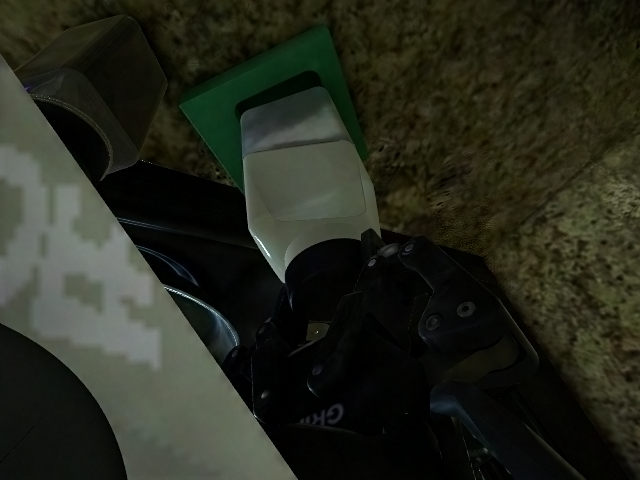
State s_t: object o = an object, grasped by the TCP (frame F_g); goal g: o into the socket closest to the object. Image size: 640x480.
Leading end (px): [293, 136]
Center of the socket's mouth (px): [291, 127]
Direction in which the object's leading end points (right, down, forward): [-0.20, -0.73, 0.65]
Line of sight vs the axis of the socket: 27°
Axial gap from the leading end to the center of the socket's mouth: 7 mm
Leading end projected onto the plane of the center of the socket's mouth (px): [292, 132]

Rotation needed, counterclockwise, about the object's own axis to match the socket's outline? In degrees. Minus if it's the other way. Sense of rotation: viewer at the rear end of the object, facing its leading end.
7

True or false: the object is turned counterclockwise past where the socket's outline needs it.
False

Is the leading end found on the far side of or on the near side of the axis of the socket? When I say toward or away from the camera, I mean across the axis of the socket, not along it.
Far side

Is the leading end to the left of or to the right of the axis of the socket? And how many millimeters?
Right, 1 mm

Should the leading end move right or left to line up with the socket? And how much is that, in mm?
Left, 1 mm

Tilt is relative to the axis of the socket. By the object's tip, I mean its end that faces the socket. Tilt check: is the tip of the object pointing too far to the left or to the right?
left

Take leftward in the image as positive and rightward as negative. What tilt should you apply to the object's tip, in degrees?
-2°

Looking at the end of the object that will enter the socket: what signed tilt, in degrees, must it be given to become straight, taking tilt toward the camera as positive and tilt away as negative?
-3°

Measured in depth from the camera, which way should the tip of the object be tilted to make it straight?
Away from the camera
